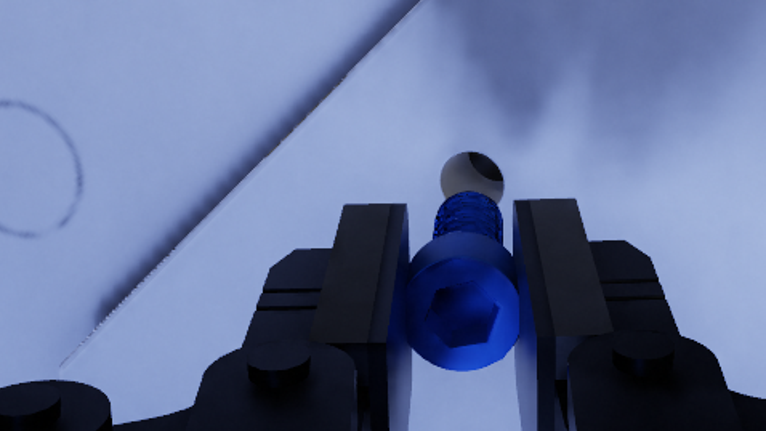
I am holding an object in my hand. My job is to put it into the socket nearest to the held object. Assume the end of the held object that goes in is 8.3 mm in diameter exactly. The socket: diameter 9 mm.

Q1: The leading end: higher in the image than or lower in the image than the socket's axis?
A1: Higher
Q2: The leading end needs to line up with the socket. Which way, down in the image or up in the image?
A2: Down
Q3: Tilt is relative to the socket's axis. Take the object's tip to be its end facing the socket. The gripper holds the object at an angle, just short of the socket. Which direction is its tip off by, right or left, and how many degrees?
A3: Left, 14 degrees
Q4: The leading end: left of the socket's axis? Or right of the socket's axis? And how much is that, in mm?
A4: Right, 5.4 mm
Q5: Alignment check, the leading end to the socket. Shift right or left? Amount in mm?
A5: Left, 5.4 mm
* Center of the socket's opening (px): (471, 183)
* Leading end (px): (469, 221)
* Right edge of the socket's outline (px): (503, 186)
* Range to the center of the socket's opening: 19.9 cm
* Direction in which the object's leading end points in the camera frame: [0.01, -0.22, 0.97]
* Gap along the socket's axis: 20.4 mm
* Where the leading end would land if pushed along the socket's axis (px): (509, 169)
